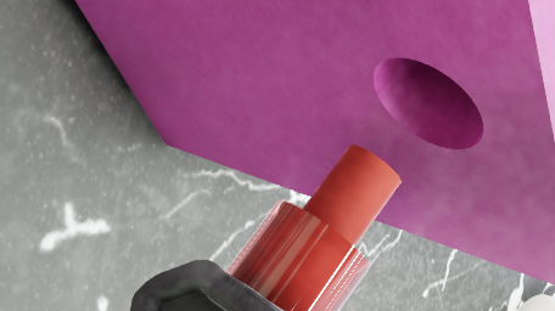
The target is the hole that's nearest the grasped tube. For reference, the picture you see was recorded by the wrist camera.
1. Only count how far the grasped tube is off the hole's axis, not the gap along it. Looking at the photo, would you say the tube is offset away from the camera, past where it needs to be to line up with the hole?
No
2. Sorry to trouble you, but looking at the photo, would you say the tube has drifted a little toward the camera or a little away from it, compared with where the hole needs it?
toward
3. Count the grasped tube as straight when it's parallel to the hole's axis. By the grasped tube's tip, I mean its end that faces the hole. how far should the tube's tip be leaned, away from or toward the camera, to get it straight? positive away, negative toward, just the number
+13°
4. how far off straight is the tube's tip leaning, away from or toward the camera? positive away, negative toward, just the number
-13°
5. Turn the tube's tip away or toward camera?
away
